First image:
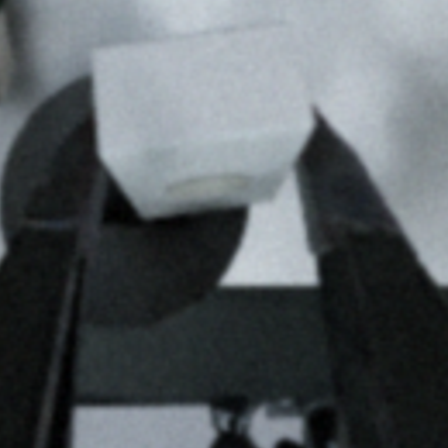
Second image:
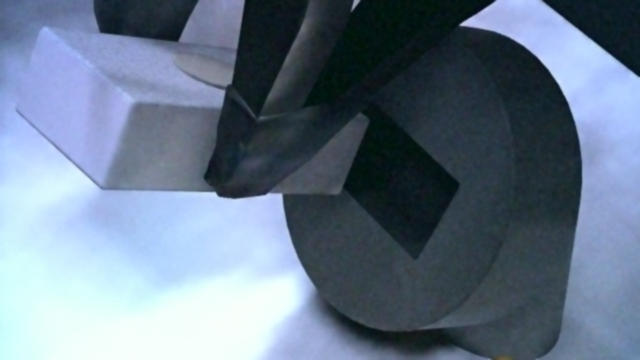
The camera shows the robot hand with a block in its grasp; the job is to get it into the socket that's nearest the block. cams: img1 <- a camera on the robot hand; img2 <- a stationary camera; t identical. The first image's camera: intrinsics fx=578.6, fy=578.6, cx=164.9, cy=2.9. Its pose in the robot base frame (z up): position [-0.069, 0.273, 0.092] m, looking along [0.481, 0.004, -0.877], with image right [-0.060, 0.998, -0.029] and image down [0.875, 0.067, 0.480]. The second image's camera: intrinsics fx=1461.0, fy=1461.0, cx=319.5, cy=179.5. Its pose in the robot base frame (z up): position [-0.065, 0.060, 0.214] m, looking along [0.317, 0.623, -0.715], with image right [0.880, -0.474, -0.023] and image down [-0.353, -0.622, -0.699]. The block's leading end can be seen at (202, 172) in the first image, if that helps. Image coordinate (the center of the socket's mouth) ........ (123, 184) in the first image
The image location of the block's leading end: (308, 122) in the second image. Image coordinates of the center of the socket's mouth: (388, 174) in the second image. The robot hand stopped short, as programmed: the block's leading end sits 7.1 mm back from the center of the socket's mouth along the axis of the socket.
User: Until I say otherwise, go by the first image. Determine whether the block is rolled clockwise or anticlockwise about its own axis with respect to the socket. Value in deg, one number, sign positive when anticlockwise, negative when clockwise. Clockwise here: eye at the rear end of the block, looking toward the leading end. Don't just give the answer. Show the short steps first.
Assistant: Across its leading end, its midline runs from (137, 181) to (267, 163)
Matched to the socket, that would run from (137, 173) to (268, 172)
So it's rolled about 7° anticlockwise
Final answer: +7
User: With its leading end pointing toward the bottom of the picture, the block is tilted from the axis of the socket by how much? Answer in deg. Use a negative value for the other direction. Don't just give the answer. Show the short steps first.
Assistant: Leading end at (202, 172)
50 mm back along its center line: (200, 118)
If it were straight, that would be at (200, 116)
The difference has a component of 1.6 px toward the bottom of the picture
At about 4.83 px/mm, that's 1.6 / 4.83 = 0.3 mm
Its rear end leans asin(0.3 / 50) = 0° that way
Final answer: 0
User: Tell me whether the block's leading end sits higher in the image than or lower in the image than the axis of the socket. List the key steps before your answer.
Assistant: Leading end at (202, 172), socket at (123, 184)
Gap along the axis ≈ 7.1 mm
Pushed straight in, it lands at (202, 178)
Its miss has a component of 4.5 px toward the top of the picture
Scale that way ≈ 3.56 px/mm
Offset = 4.5 / 3.56 = 1.3 mm
Final answer: Higher
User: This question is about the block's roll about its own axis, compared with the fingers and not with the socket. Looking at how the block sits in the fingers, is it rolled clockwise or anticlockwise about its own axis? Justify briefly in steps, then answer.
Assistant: Across its leading end, its midline runs from (137, 181) to (267, 163)
Square in the fingers, that would run from (137, 173) to (268, 172)
So it's rolled about 7° anticlockwise
Final answer: Anticlockwise
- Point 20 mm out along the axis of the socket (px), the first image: (113, 167)
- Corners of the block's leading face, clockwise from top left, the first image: (134, 145), (260, 128), (275, 201), (141, 220)
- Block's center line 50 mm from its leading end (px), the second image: (144, 111)
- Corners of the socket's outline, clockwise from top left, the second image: (361, 90), (460, 184), (415, 262), (321, 165)
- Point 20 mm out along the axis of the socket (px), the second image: (328, 172)
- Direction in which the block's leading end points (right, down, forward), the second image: [0.70, 0.02, 0.71]
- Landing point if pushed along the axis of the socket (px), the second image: (329, 124)
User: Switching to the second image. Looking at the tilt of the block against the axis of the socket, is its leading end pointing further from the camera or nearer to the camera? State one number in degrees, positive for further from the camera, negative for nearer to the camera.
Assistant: 0
